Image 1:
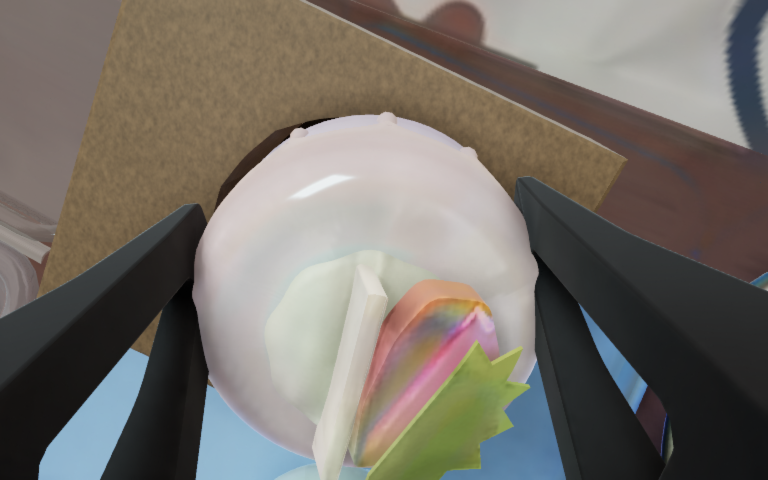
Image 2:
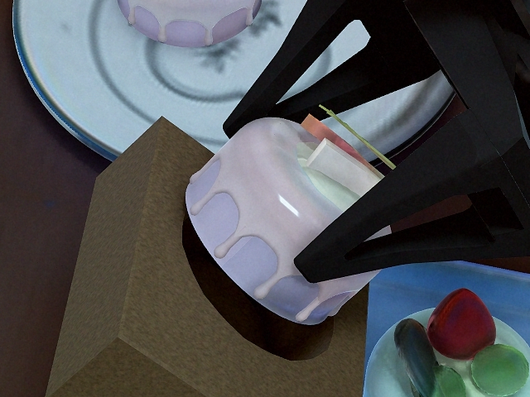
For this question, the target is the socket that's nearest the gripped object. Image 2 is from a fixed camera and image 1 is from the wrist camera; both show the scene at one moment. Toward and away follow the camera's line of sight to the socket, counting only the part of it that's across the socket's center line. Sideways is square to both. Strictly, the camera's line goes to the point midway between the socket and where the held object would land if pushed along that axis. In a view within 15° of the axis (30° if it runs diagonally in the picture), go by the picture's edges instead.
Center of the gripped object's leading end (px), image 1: (370, 258)
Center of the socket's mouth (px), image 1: (344, 260)
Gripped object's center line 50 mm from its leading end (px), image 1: (366, 380)
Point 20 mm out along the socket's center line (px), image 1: (327, 289)
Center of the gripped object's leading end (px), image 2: (258, 249)
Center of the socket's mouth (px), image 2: (259, 275)
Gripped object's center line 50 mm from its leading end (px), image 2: (356, 155)
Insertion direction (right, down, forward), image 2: [-0.65, 0.57, 0.51]
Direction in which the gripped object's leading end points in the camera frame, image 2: [-0.66, 0.64, 0.39]
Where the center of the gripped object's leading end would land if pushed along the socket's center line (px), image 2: (249, 257)
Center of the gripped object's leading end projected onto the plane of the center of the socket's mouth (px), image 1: (373, 251)

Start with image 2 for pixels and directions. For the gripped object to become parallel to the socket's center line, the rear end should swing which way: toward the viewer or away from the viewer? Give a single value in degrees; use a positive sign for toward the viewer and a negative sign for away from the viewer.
8

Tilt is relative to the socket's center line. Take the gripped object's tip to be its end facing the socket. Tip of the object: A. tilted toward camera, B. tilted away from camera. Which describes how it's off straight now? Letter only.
A

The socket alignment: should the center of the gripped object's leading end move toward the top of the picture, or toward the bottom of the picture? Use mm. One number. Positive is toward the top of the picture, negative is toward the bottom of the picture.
-7

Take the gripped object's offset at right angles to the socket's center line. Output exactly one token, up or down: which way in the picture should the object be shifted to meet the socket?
down

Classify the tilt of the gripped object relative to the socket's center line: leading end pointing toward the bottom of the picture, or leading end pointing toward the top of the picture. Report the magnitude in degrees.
Down, 3°

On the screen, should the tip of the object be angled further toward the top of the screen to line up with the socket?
Yes

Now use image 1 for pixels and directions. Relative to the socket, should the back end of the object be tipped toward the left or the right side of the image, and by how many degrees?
Toward the left side, 8 degrees

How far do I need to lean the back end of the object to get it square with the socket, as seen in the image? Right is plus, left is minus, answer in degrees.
-8°
